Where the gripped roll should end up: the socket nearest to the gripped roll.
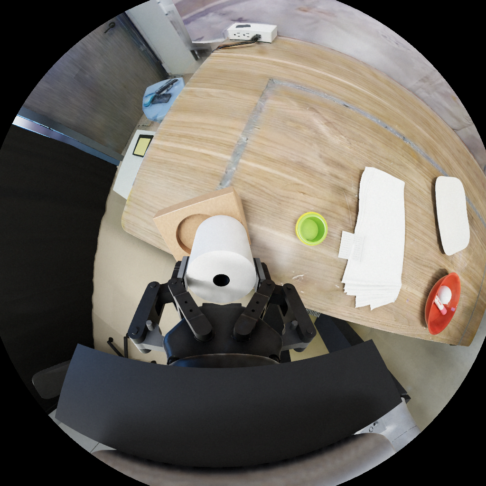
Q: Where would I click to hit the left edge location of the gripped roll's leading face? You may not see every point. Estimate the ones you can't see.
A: (195, 236)
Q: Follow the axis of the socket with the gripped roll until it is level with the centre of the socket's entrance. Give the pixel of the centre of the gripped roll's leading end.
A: (221, 237)
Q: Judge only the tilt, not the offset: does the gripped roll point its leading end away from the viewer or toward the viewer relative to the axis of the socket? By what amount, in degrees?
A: Away, 3.2 deg
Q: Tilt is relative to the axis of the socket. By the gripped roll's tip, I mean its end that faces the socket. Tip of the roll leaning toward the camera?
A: No
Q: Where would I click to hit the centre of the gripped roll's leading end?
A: (221, 239)
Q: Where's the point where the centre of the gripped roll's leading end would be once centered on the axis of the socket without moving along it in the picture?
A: (200, 239)
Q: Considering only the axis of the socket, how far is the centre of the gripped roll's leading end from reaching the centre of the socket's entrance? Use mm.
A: Can't tell exactly at this size: probably 0 to 13 mm. A closer look would settle it.
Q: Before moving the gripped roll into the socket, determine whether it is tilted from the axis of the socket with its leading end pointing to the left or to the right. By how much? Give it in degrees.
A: Right, 0.6 deg
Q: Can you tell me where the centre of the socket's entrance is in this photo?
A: (201, 237)
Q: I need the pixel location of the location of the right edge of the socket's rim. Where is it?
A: (226, 239)
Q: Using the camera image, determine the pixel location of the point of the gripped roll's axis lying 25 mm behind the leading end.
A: (221, 249)
